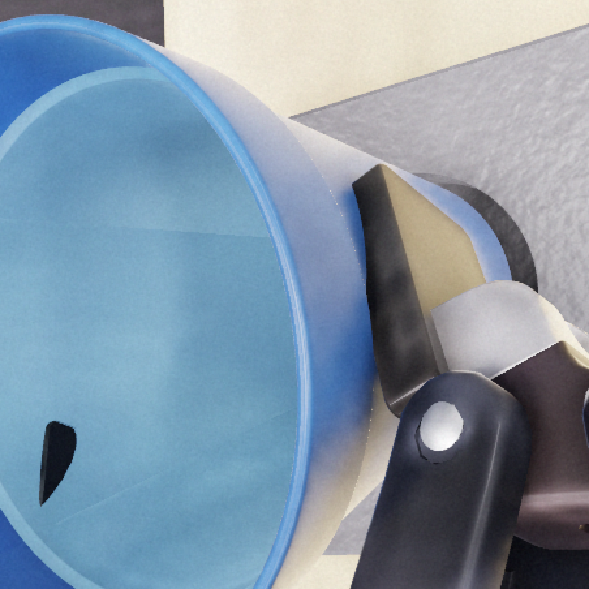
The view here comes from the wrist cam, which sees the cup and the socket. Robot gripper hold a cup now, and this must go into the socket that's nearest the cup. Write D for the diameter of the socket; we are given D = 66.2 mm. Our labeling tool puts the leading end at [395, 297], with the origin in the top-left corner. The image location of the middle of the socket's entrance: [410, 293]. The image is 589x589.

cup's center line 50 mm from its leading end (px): [294, 314]
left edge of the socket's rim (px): [299, 291]
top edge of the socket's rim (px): [412, 172]
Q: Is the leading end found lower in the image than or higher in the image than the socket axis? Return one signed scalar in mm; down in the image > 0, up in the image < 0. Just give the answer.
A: 0.2
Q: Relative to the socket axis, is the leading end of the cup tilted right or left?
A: right
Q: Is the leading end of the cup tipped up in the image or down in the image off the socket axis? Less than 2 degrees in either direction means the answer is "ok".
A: ok
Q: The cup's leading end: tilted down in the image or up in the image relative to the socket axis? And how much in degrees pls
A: up, 1 degree
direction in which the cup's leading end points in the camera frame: [0.57, -0.08, 0.82]
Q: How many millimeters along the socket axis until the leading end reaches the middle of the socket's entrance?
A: Can't tell exactly from nearly end-on: roughly 3 to 25 mm. A look from the side would help.
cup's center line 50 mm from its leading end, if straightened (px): [328, 309]
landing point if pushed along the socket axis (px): [413, 294]
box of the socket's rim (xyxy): [299, 172, 537, 412]
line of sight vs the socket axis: 14 degrees
